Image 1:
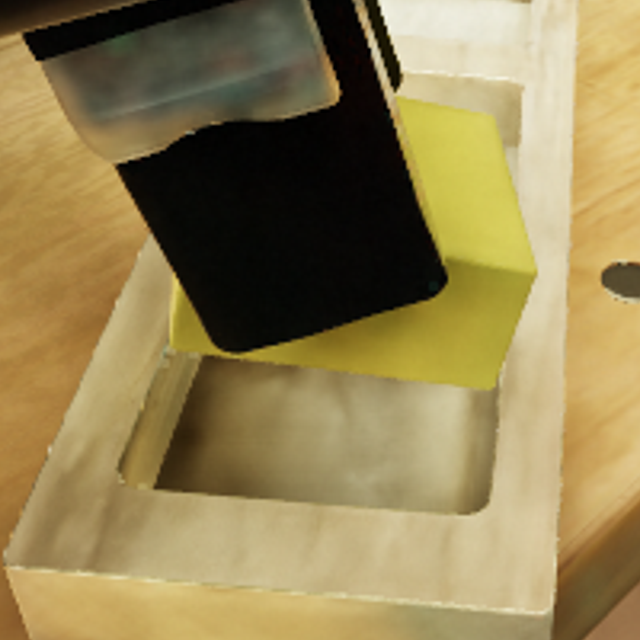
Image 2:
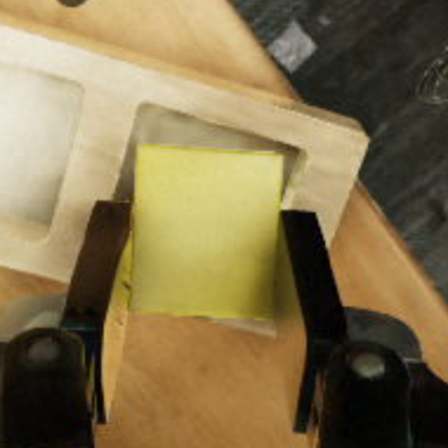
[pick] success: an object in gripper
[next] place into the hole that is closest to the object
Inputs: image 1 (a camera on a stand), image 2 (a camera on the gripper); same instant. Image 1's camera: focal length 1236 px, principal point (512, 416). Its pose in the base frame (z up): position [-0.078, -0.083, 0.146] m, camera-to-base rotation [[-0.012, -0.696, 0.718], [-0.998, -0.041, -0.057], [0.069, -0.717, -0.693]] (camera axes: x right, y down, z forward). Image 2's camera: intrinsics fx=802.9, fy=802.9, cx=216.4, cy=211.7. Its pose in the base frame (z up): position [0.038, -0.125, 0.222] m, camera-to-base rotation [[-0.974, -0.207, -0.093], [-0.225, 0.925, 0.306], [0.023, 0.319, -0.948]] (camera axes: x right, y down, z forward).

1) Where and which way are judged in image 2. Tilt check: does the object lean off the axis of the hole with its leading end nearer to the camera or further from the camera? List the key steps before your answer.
If it were straight, the object would be seen about 19° from end-on
It's seen about 5° from end-on
Its rear end leans 19 - 5 = 14° nearer to the camera, so its leading end points further from the camera
Final answer: further
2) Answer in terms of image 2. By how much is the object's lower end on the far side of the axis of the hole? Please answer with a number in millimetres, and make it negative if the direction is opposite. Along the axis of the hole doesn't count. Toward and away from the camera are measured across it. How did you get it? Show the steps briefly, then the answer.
Image 2: leading end at (203, 224), hole at (200, 205)
Image 1: leading end at (330, 284), hole at (331, 374)
Let g be the gap along the axis, d the offset away from image 2's camera, and s the offset to the right in image 2
s ≈ 0.5 mm
In image 2 it looks 3.9 mm out along the axis: 0.31 g + 0.95 d = 3.9
In image 1 it looks 9.4 mm out along the axis: 0.74 g - 0.08 d - 0.67 s = 9.4
Solving: g = 13.1 mm, d = -0.2 mm
Final answer: -0.2
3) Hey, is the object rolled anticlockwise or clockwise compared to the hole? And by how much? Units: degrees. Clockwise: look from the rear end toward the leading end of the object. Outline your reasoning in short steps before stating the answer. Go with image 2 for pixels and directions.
Across its leading end, its midline runs from (135, 220) to (269, 228)
Matched to the hole, that would run from (138, 205) to (267, 242)
So it's rolled about 13° anticlockwise
Final answer: 13° anticlockwise
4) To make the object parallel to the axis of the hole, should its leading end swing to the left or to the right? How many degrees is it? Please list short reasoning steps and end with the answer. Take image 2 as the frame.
Leading end at (203, 224)
10 mm back along its center line: (204, 228)
If it were straight, that would be at (203, 240)
The difference has a component of 1.3 px to the right
At about 5.08 px/mm, that's 1.3 / 5.08 = 0.3 mm
Its rear end leans asin(0.3 / 10) = 2° that way, so its leading end points to the left
Final answer: 2° right
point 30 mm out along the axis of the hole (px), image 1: (321, 142)
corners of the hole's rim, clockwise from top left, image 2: (138, 98), (311, 150), (257, 303), (93, 258)
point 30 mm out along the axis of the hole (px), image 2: (200, 254)
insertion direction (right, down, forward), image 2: [-0.02, -0.32, 0.95]
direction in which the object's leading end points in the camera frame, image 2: [-0.05, -0.08, 1.00]
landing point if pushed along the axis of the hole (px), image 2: (202, 204)
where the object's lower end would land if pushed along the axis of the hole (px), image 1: (333, 377)
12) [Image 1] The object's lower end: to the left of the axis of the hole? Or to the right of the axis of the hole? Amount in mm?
0.3 mm right
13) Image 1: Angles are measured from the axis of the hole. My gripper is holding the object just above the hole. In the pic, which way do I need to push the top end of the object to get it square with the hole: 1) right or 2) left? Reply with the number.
2
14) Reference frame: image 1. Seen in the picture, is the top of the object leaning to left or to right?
right
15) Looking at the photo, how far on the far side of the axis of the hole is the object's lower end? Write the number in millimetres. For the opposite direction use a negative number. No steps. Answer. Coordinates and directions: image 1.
-0.5
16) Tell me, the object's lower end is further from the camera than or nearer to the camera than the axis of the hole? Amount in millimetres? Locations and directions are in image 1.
0.5 mm nearer
